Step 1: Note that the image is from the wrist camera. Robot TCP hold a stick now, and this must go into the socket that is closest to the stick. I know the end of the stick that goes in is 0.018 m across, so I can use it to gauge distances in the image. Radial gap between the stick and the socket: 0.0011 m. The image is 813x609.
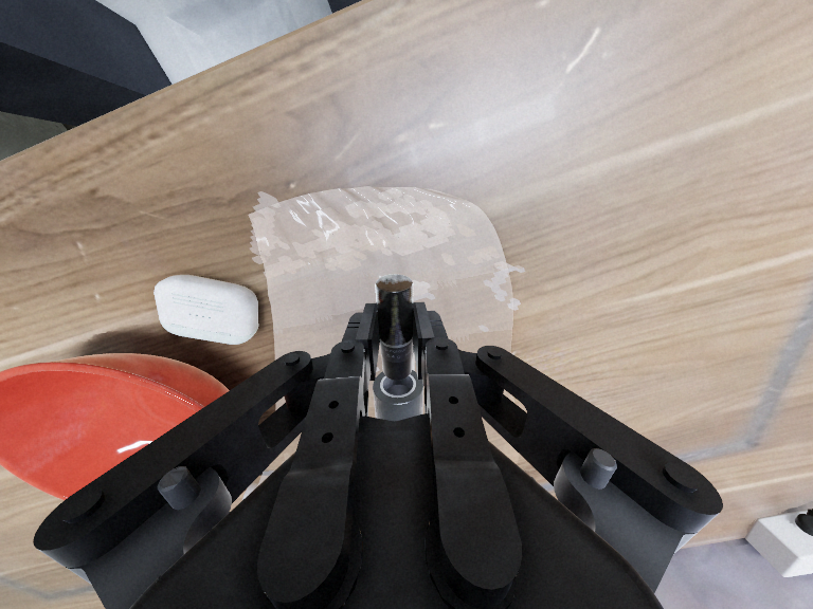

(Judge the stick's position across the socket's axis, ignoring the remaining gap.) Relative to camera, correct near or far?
Far

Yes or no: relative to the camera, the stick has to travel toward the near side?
No

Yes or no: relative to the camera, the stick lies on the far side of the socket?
No

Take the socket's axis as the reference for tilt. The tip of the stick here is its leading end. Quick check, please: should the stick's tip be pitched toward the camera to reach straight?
Yes

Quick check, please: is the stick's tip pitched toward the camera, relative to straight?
No

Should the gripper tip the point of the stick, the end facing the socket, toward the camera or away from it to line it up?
Toward the camera
